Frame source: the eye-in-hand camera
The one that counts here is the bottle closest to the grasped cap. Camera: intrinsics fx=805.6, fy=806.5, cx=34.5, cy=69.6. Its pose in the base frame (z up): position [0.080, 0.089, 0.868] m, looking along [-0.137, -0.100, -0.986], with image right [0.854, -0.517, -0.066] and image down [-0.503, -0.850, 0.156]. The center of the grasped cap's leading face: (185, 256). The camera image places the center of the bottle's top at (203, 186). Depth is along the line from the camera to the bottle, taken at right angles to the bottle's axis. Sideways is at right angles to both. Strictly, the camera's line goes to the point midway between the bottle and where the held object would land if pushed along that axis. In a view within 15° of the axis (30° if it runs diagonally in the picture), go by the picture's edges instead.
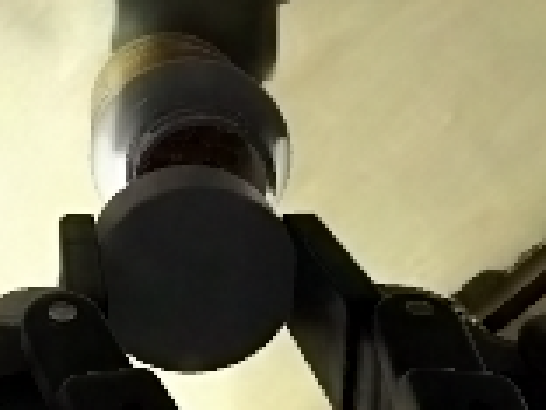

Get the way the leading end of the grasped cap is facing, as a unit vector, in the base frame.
[0.00, 0.12, -0.99]

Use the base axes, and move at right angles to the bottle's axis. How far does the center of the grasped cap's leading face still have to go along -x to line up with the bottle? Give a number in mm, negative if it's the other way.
-9.3

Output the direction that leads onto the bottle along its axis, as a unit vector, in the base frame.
[0.00, 0.00, -1.00]

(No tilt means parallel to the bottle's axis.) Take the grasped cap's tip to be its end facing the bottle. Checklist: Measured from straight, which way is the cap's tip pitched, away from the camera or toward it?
The tip is pitched 7° toward the camera.

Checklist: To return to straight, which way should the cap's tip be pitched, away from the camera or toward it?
The tip should be pitched 7° away from the camera.

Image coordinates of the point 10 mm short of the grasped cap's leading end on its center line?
(194, 281)

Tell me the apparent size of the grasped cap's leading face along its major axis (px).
199 px

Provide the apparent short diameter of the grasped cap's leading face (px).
178 px

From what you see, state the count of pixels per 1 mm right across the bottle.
4.0

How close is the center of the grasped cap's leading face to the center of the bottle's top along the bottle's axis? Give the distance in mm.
Can't tell exactly at this size: about 20 to 42 mm. A closer look would help.

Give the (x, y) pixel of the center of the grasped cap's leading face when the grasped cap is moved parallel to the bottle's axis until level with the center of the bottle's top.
(167, 198)
